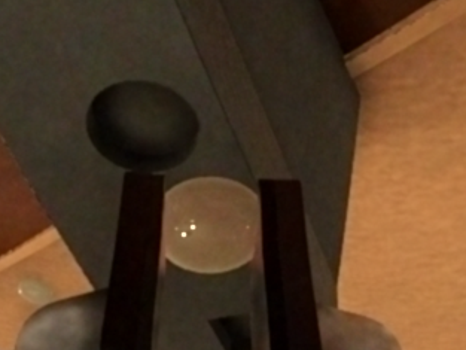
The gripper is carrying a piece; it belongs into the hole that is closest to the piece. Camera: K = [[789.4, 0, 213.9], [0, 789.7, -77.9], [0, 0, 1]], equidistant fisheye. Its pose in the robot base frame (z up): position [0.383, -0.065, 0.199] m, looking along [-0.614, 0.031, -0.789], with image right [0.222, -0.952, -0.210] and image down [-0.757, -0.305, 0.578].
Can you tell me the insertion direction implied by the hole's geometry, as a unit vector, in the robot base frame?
[-0.30, 0.05, -0.95]

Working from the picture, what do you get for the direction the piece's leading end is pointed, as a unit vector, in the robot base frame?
[-0.30, 0.13, -0.94]

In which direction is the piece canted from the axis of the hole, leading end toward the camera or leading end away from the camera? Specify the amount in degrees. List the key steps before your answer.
If it were straight, the piece would be seen about 41° from end-on
It's seen about 42° from end-on
Its rear end leans 42 - 41 = 1° away from the camera, so its leading end points toward the camera
So: Toward, 1°

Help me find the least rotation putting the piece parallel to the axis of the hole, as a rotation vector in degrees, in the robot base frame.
[-4, 0, 1]

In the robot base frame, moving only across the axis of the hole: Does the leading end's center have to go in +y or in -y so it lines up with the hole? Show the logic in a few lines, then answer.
Move right ≈ -15.3 mm, along [0.07, -0.99, -0.08]
Move away from the camera ≈ -0.1 mm, along [-0.95, -0.09, 0.30]
y: -15.3 × -0.99 + -0.1 × -0.09 = 15.2 mm
So: +y

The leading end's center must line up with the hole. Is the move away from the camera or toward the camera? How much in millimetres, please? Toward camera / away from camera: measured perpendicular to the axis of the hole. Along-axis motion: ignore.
Toward, 0.1 mm
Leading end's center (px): x=210, y=210
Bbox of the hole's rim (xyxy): [85, 80, 199, 172]
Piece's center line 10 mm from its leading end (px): x=209, y=250
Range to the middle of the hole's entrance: 15.5 cm

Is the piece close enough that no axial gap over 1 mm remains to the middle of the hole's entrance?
No
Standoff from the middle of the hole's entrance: 19.8 mm
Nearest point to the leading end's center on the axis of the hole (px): x=123, y=191
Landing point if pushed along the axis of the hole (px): x=219, y=144
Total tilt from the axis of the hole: 4°
